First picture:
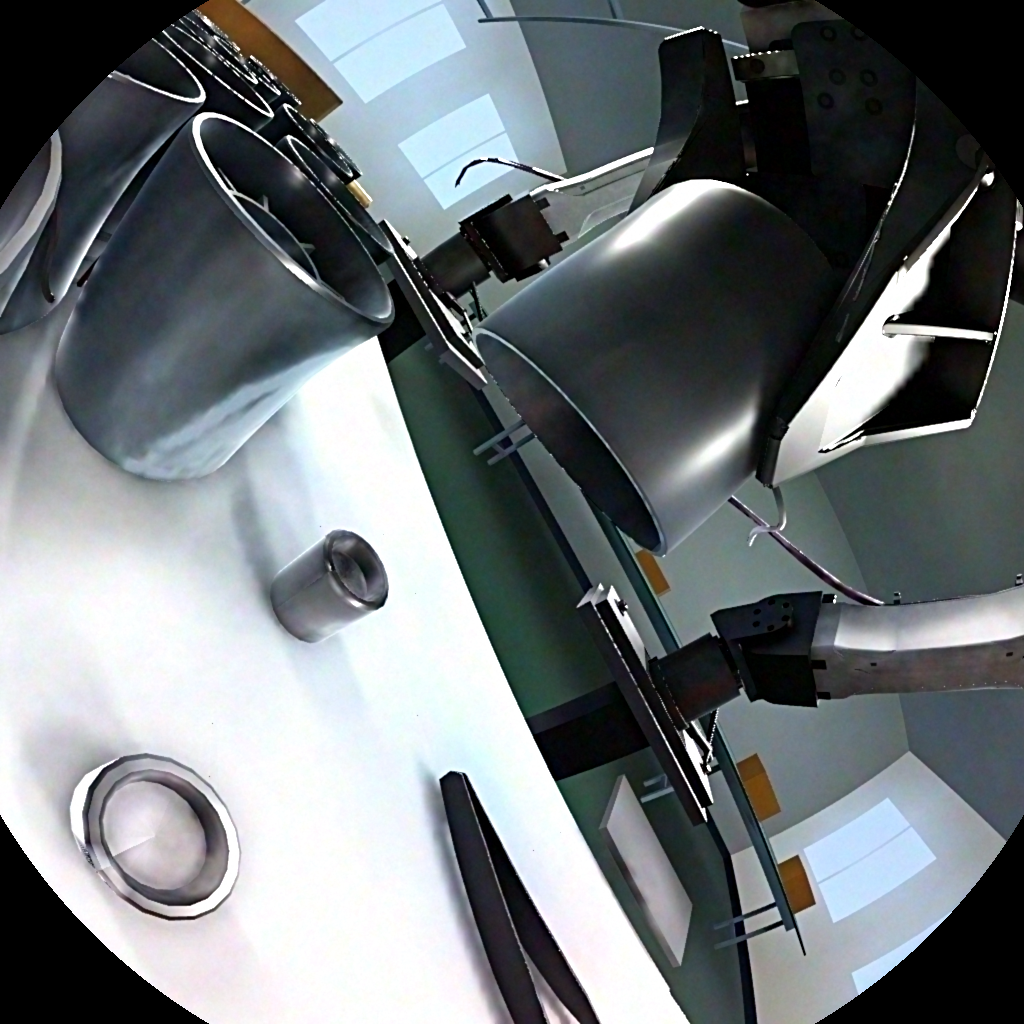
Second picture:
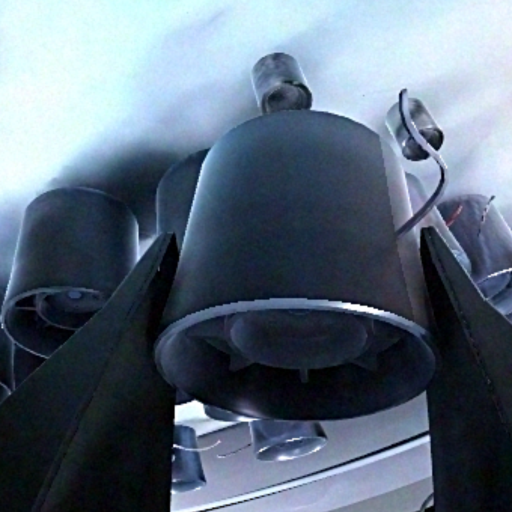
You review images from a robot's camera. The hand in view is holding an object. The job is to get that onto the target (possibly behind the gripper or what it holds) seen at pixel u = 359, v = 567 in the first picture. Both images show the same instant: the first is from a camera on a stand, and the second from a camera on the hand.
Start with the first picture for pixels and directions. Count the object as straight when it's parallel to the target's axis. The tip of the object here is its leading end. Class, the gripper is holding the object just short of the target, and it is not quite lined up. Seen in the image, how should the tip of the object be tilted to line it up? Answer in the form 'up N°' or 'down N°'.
up 8.3°
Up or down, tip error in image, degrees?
Down 8.3°
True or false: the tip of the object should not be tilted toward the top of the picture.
False
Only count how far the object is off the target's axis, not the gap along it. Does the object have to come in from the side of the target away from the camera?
Yes
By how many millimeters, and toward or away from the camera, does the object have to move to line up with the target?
7 mm toward the camera.
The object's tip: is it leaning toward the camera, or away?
toward
